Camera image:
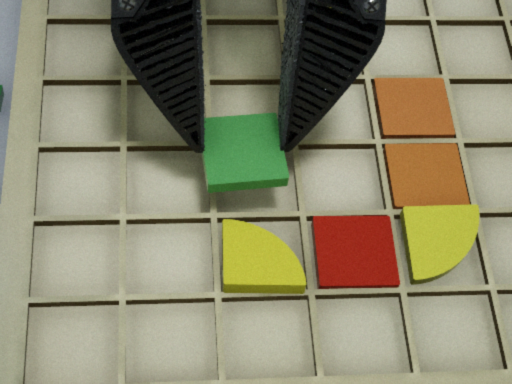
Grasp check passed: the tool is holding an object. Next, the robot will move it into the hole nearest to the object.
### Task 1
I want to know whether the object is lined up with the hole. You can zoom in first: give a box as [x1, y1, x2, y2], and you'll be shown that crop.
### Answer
[140, 50, 350, 260]
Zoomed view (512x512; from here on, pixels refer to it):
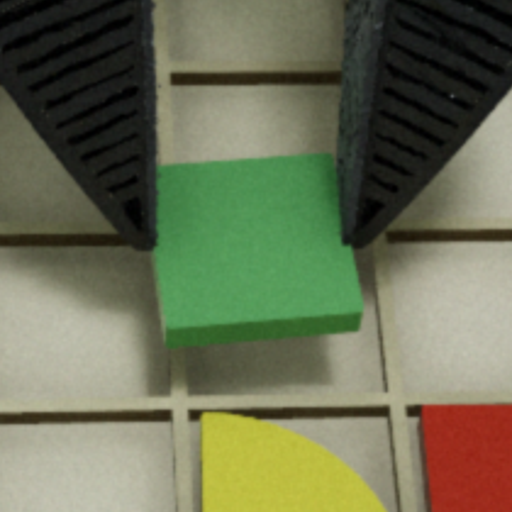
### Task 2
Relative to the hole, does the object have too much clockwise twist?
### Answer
No.
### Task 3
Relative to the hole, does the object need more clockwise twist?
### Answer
Yes.
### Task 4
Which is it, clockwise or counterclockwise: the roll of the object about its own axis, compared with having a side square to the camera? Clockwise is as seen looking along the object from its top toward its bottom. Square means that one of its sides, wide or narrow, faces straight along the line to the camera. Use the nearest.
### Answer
Counterclockwise
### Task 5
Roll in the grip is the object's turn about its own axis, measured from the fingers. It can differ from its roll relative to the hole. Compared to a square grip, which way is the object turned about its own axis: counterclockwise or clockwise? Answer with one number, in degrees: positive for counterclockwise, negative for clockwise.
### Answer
5
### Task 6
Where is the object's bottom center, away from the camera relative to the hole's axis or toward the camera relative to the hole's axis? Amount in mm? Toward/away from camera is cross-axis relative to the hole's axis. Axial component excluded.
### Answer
2.3 mm toward
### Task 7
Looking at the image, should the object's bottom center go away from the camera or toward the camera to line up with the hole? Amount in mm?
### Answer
2.3 mm away
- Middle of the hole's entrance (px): (281, 311)
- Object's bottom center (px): (249, 258)
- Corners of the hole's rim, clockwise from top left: (177, 231), (371, 230), (389, 394), (186, 397)
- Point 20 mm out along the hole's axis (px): (293, 228)
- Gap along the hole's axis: 14.9 mm
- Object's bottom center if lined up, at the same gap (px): (290, 250)
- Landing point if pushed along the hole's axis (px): (241, 319)
